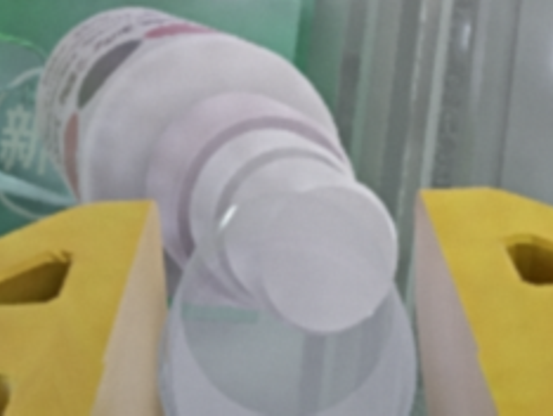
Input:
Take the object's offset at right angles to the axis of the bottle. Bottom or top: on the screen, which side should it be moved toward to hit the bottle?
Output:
top

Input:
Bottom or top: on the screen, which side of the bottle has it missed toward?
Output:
bottom

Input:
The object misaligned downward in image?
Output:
Yes

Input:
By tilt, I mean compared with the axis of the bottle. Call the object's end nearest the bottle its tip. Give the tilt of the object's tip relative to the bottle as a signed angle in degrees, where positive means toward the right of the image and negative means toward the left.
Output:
+14°

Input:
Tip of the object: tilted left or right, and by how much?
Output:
Right by 14°

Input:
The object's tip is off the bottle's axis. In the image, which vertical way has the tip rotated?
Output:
Down

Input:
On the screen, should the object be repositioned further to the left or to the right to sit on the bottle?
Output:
It should be repositioned further to the right.

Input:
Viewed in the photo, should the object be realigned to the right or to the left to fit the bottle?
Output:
Right
